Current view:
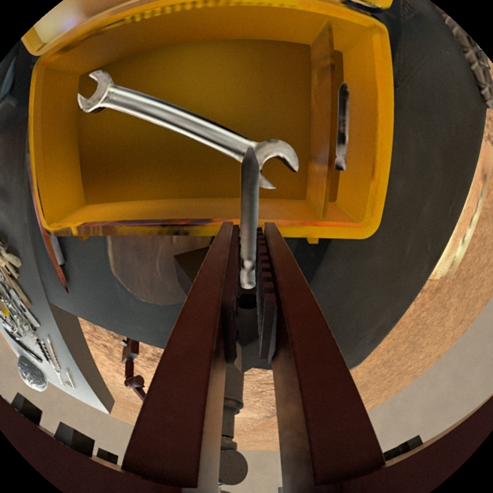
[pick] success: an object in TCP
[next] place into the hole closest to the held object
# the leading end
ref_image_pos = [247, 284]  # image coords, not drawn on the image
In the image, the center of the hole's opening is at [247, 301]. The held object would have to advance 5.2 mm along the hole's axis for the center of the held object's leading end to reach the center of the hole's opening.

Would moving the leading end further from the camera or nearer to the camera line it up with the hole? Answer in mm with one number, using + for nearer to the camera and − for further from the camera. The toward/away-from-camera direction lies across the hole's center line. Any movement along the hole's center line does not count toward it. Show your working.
Leading end at [247, 284], hole at [247, 301]
Gap along the axis ≈ 5.2 mm
Pushed straight in, it lands at [247, 294]
Its miss has a component of 6.4 px further from the camera
Scale that way ≈ 1.52 px/mm
Offset = 6.4 / 1.52 = 4.2 mm
Answer: 4.2

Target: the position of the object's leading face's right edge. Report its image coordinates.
[255, 284]

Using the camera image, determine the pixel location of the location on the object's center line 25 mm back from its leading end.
[248, 227]

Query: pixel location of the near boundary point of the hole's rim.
[247, 309]

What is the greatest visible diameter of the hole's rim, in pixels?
24 px

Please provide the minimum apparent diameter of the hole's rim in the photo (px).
16 px

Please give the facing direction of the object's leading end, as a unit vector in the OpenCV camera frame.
[-0.01, 0.90, 0.43]

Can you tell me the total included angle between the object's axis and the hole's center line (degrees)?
0 deg
